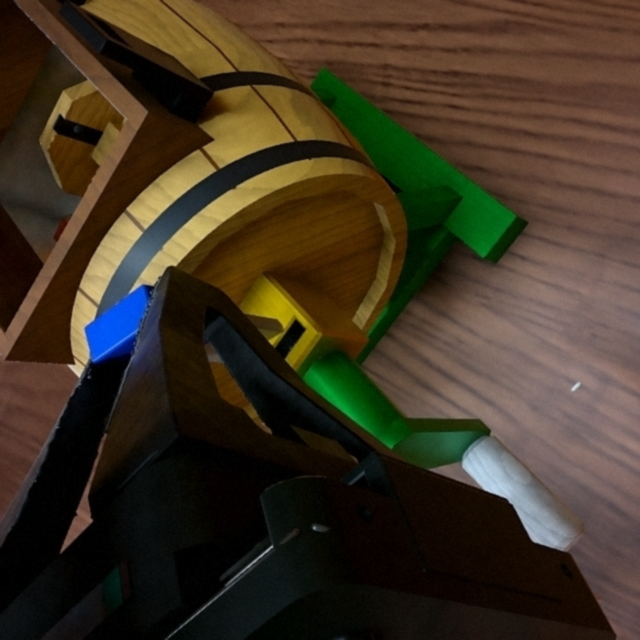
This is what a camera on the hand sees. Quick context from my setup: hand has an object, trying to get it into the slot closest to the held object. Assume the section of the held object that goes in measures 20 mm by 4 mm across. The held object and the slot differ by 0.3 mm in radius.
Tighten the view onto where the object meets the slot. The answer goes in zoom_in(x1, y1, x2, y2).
zoom_in(60, 180, 360, 480)
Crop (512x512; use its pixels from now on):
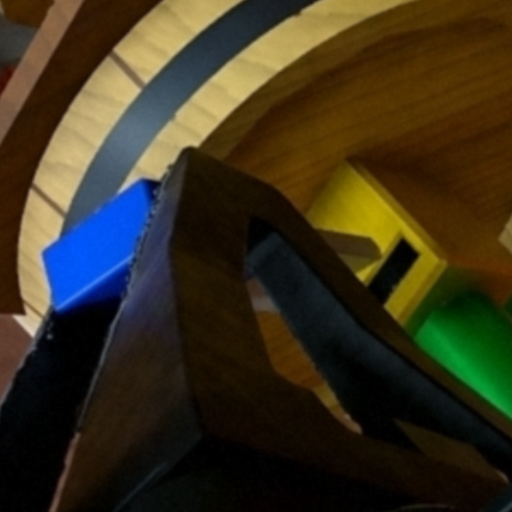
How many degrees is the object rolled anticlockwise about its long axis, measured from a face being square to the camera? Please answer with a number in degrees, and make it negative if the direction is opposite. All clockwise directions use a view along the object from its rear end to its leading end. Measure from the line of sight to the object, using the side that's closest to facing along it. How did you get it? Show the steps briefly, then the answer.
Across its leading end, its midline runs from (338, 269) to (343, 285)
Square to the camera, that would run from (342, 268) to (339, 286)
So it's rolled about 32° anticlockwise
Answer: 32
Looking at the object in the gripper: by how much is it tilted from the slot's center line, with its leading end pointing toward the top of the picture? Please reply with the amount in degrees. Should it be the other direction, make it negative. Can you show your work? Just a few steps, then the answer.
Leading end at (340, 277)
50 mm back along its center line: (100, 247)
If it were straight, that would be at (98, 248)
The difference has a component of 1.9 px toward the top of the picture
At about 7.65 px/mm, that's 1.9 / 7.65 = 0.2 mm
Its rear end leans asin(0.2 / 50) = 0° that way
Answer: 0
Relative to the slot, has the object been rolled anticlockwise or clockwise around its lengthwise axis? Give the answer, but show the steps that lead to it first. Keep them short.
Across its leading end, its midline runs from (338, 269) to (343, 285)
Matched to the slot, that would run from (335, 271) to (346, 283)
So it's rolled about 23° clockwise
Answer: Clockwise
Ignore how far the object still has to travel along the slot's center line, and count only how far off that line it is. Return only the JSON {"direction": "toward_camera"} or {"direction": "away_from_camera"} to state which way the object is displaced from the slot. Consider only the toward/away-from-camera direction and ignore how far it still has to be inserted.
{"direction": "toward_camera"}
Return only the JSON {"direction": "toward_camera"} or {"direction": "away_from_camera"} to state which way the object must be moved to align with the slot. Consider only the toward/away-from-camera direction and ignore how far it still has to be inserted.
{"direction": "away_from_camera"}
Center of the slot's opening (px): (375, 291)
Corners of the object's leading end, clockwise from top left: (297, 294), (381, 242), (386, 259), (302, 311)
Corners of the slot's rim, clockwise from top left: (399, 234), (418, 254), (350, 347), (333, 327)
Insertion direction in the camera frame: [0.57, 0.10, 0.82]
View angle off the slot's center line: 38°
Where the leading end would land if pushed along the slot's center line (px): (396, 284)
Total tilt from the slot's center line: 0°
